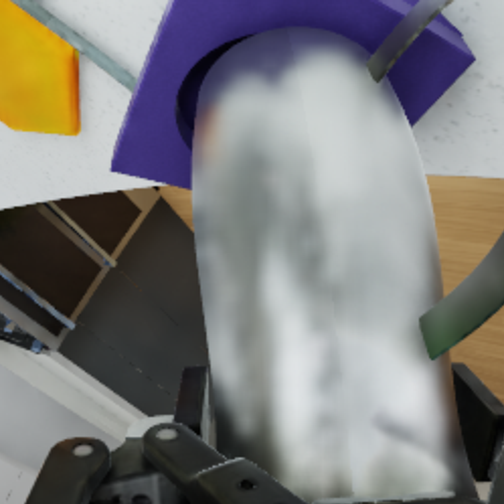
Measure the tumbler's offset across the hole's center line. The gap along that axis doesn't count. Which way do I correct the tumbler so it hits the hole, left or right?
left
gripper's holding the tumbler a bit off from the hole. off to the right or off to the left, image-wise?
to the right
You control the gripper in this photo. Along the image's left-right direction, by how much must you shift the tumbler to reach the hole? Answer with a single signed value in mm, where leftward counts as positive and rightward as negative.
+9.0 mm
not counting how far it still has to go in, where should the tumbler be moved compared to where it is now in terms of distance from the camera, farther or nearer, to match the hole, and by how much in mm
farther, 6.7 mm
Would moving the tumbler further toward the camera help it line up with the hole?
No
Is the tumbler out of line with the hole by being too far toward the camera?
Yes
